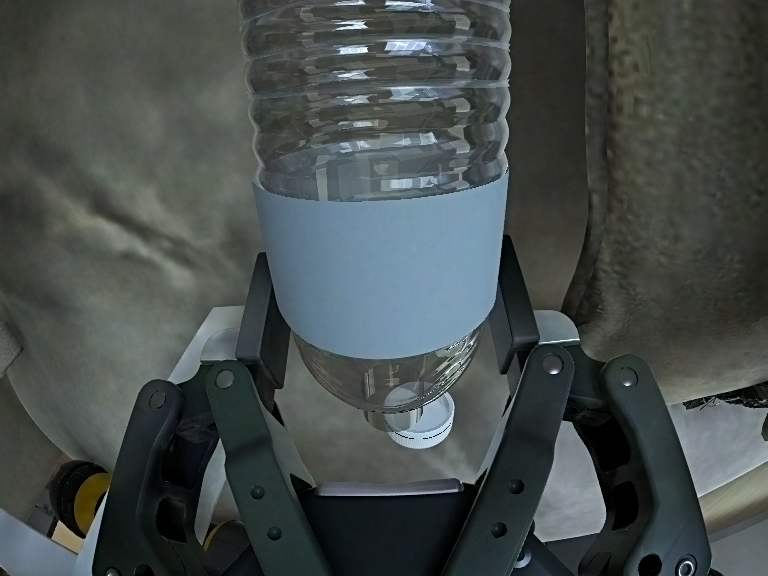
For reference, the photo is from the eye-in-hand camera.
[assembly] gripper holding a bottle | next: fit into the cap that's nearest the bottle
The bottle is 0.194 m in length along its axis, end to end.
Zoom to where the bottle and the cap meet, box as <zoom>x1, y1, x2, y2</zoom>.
<zoom>250, 220, 520, 490</zoom>
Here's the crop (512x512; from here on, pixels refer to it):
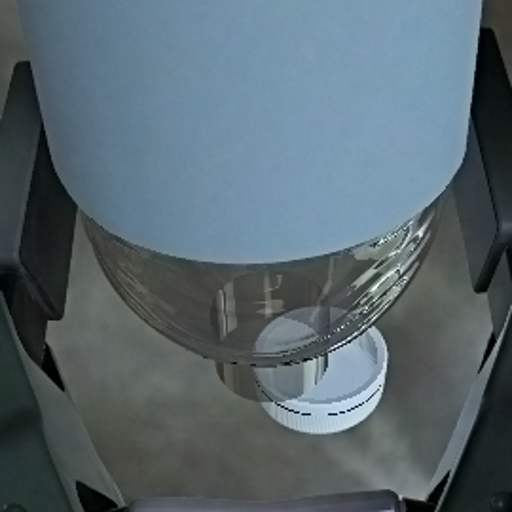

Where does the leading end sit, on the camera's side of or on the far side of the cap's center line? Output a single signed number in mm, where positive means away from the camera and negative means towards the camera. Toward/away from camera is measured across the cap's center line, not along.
-2.3

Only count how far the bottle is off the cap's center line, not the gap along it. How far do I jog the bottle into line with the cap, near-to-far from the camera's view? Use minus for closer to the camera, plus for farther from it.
+2.3 mm

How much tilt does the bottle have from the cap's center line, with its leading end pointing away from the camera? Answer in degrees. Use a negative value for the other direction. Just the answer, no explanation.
0

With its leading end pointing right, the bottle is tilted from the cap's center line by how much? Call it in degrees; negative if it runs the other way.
0

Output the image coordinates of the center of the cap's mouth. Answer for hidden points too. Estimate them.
(319, 352)

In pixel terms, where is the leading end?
(271, 358)

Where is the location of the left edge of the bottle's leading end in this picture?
(214, 358)

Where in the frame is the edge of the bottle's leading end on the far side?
(272, 317)

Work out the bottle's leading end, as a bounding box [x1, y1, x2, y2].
[215, 317, 328, 403]

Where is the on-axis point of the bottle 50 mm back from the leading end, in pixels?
(261, 155)

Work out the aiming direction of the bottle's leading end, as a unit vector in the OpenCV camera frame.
[0.05, 0.85, 0.53]

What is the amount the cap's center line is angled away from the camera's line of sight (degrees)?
41 degrees

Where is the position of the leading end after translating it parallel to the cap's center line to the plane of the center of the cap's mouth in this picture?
(271, 362)

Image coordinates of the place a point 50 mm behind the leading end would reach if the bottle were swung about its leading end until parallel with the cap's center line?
(260, 156)
